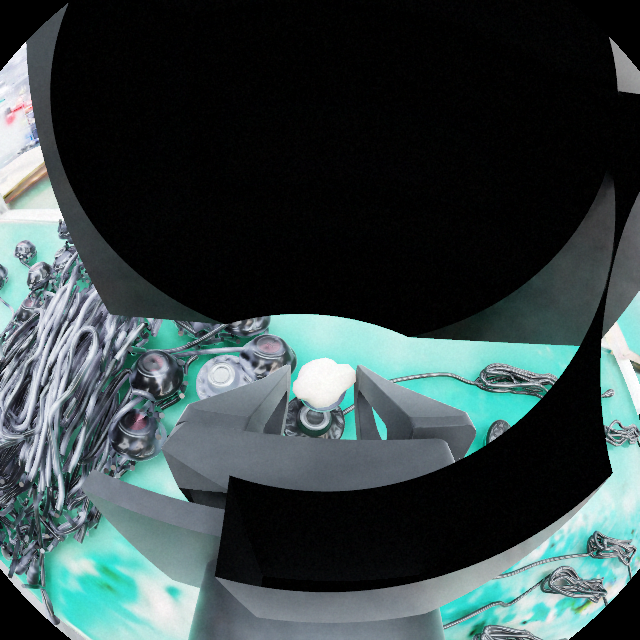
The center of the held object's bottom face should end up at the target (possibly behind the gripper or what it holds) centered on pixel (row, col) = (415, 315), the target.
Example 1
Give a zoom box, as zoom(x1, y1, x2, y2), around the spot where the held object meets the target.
zoom(260, 350, 360, 450)
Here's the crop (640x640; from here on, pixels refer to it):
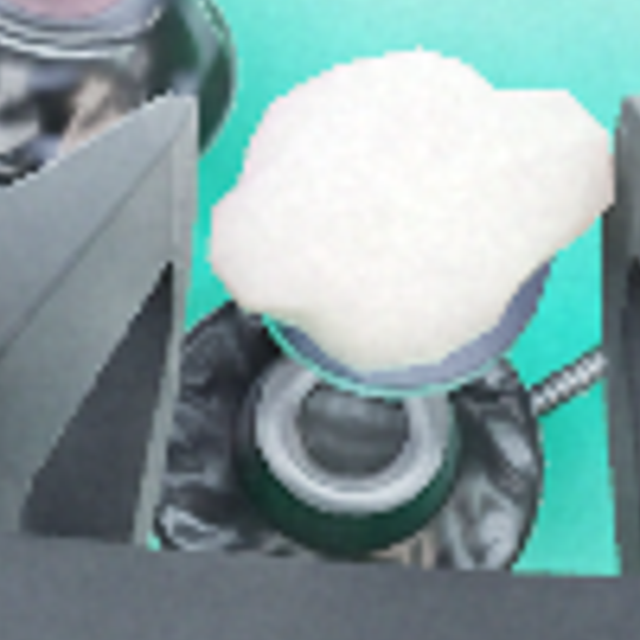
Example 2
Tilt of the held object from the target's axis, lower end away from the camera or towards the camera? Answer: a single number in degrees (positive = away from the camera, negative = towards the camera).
13.7
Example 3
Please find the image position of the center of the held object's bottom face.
x=397, y=247
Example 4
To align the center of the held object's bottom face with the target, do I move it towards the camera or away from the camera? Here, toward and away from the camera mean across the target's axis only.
Towards
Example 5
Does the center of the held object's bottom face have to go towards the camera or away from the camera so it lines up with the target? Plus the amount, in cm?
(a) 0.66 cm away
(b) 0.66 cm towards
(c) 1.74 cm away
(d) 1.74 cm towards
b
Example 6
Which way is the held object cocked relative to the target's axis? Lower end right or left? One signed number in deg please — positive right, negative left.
1.2
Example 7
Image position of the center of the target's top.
x=353, y=421
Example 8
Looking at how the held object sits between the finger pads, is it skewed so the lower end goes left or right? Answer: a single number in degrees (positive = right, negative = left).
0.9
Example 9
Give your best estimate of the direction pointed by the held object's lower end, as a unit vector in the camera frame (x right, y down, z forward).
[-0.02, 0.41, 0.91]
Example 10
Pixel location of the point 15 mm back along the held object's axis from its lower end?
x=403, y=211
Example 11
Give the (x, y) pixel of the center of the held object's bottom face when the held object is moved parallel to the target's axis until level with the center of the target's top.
x=365, y=357
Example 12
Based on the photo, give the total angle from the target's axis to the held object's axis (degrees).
13.7°
